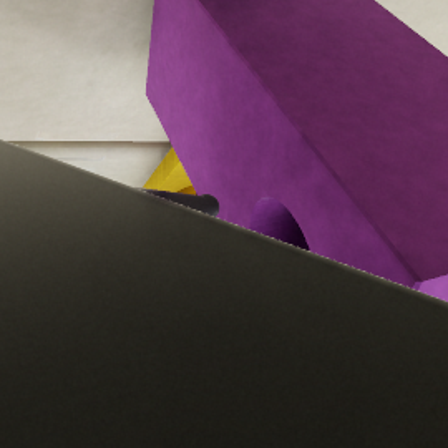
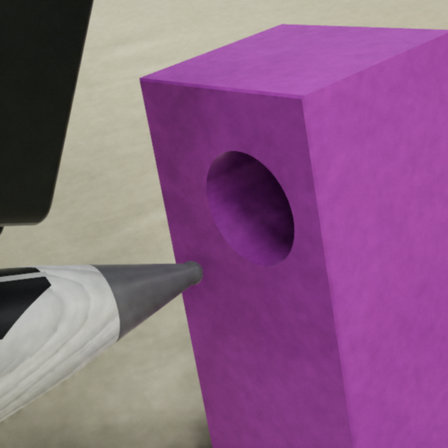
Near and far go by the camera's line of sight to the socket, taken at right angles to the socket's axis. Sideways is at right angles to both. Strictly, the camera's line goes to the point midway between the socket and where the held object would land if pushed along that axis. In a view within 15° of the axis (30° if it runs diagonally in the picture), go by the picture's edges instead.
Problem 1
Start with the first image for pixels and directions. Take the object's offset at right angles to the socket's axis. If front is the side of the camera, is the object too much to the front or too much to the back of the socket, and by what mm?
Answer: Too much to the back, 1.0 mm.

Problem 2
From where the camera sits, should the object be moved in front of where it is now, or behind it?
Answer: in front

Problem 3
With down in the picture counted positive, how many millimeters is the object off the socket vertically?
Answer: -15.4 mm

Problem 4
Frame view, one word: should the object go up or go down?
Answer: down

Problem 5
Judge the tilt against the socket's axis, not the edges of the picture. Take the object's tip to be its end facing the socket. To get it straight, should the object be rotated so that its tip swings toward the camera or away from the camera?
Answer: Toward the camera

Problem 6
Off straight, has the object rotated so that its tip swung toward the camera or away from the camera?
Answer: Away from the camera

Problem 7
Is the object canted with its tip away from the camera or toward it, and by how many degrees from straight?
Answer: Tip away from the camera, 9°
